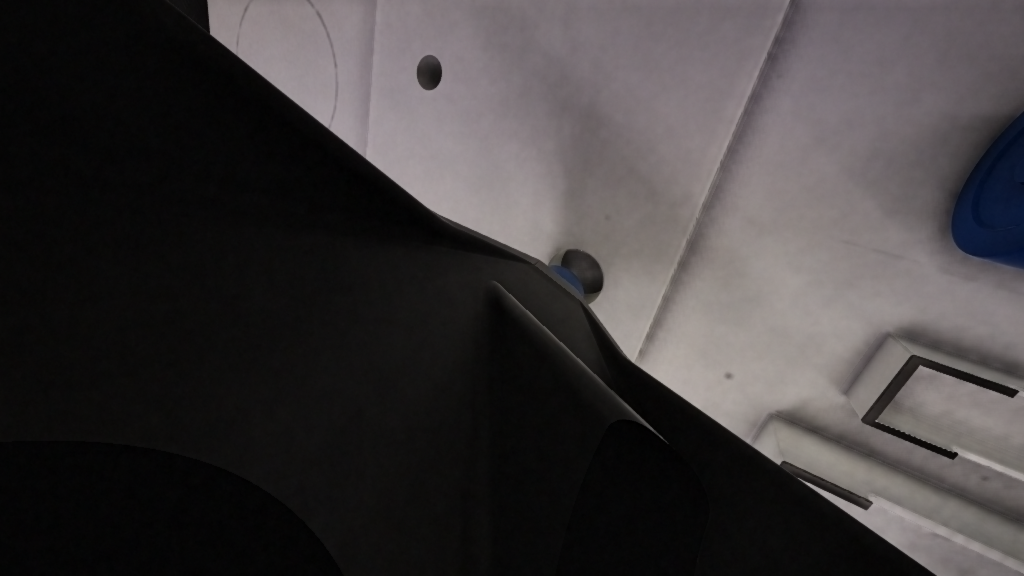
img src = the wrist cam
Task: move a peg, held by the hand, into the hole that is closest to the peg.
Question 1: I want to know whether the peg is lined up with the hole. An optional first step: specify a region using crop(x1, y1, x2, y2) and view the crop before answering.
crop(510, 200, 640, 330)
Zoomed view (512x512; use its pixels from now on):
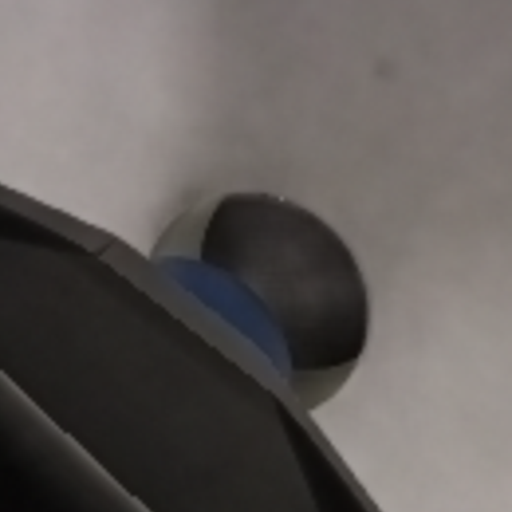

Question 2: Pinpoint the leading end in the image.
[174, 373]

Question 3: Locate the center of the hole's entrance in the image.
[249, 309]

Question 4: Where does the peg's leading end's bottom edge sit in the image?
[167, 487]

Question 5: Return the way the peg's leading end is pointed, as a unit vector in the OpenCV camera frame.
[0.35, -0.19, 0.92]

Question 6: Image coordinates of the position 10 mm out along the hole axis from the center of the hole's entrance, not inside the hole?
[203, 346]

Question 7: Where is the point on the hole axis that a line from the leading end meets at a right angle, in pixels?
[205, 344]

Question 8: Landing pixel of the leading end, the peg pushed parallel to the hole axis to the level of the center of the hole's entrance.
[218, 337]

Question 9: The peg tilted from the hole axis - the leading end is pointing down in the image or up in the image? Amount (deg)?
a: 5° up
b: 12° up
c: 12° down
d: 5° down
d

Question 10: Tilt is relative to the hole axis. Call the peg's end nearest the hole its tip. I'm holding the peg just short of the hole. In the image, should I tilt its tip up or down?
Up

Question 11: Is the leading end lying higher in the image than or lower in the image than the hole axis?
lower

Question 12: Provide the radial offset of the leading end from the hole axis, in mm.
3.2 mm
